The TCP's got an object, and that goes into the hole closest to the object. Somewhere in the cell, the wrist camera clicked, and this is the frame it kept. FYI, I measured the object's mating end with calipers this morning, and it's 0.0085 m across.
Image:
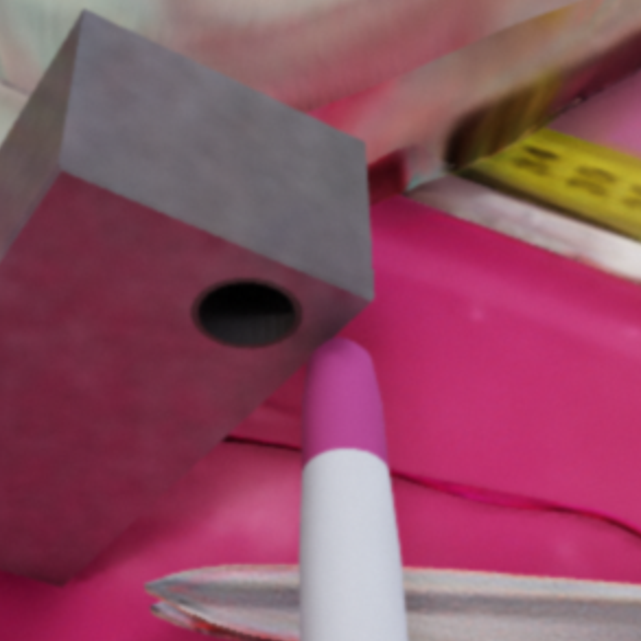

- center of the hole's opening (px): (246, 314)
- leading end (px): (338, 350)
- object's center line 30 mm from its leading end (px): (351, 591)
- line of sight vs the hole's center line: 50°
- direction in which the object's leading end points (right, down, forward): [0.05, -0.70, 0.72]
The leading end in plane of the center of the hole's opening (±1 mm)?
yes
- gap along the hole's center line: 1.0 mm
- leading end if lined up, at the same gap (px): (246, 321)
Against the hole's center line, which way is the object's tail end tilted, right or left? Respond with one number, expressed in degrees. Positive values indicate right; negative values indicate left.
0
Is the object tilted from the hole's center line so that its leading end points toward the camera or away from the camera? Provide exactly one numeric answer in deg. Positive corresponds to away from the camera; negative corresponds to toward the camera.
7
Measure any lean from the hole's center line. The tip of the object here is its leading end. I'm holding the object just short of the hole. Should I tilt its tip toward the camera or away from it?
Toward the camera.
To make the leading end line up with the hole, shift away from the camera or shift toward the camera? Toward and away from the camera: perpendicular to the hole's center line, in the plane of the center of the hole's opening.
toward
